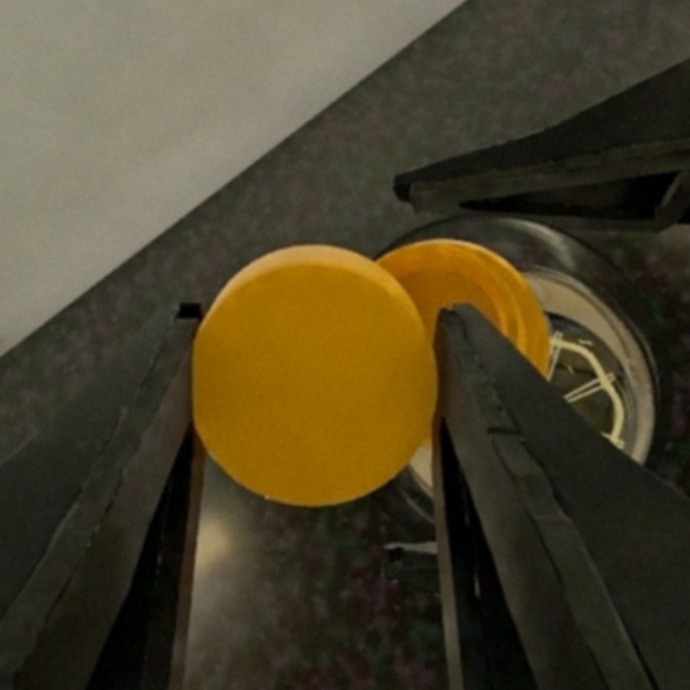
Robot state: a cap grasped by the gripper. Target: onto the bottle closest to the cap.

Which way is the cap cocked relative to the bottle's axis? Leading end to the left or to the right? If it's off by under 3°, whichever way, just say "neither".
left

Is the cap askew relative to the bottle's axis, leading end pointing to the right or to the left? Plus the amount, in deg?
left, 15.3°

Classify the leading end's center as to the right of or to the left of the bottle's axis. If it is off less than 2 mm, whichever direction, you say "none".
left

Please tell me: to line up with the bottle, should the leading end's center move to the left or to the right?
right

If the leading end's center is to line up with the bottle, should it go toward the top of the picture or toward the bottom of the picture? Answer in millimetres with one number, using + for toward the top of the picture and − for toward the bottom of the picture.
4.9

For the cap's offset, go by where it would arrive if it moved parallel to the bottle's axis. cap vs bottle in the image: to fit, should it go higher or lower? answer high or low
high

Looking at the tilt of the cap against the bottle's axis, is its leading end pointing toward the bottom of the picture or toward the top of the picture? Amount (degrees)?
up, 21.9°
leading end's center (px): (313, 357)
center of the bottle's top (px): (426, 328)
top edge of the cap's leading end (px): (312, 244)
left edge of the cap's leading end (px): (201, 369)
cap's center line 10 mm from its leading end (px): (312, 380)
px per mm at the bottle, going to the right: 7.1
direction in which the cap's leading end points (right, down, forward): [0.01, -0.07, 1.00]
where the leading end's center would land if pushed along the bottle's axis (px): (339, 367)
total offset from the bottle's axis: 13.5 mm
